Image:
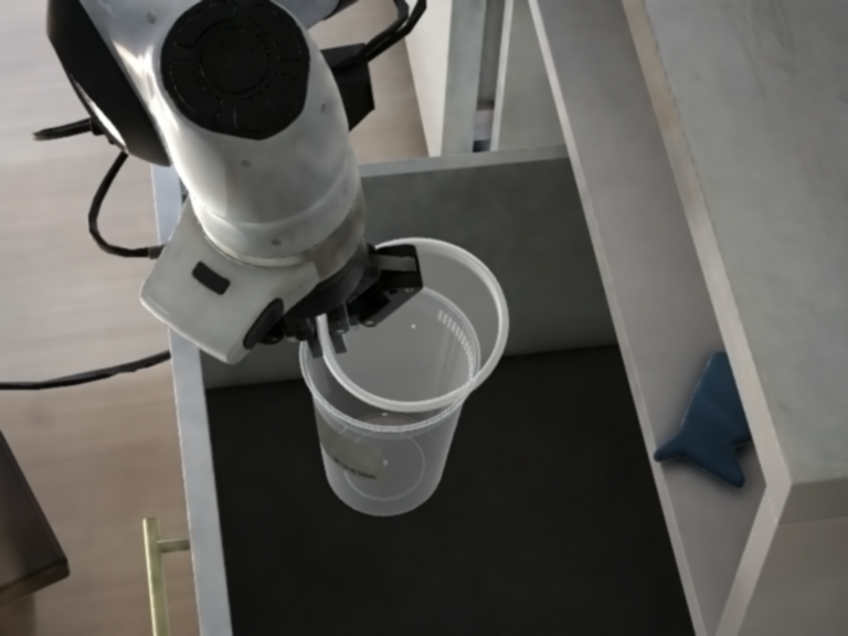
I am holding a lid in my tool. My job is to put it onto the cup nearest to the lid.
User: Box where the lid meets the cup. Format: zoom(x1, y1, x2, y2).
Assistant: zoom(260, 180, 640, 560)
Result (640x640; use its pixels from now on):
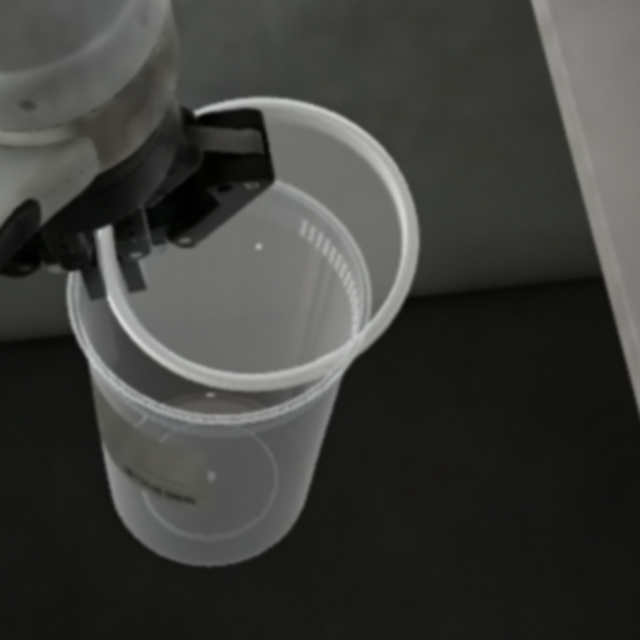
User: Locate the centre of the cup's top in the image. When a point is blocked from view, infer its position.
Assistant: (219, 292)
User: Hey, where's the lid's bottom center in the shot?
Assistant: (258, 246)
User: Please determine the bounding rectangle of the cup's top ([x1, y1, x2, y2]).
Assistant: [66, 169, 371, 421]
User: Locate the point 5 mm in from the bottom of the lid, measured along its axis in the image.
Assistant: (257, 240)
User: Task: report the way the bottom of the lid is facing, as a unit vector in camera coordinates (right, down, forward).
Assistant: [0.08, 0.42, 0.91]
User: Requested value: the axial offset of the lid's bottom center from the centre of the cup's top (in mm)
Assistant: 43.5
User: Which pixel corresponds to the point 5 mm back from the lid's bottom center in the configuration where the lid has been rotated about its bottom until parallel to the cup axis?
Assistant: (259, 238)
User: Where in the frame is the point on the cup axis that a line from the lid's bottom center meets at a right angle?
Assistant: (222, 225)
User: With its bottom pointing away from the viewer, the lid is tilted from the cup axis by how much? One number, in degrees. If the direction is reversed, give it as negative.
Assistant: 11.0
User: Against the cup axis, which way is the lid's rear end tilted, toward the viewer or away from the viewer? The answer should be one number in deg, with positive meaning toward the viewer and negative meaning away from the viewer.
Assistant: 11.0
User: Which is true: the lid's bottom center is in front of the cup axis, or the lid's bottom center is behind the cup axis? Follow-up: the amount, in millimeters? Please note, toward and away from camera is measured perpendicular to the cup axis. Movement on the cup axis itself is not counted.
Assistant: 8.5 mm in front
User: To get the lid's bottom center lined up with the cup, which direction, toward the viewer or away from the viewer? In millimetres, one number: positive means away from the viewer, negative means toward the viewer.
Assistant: 8.5
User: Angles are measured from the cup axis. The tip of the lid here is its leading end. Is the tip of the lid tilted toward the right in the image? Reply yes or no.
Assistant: yes
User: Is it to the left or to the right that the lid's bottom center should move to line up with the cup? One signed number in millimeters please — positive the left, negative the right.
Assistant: 13.8
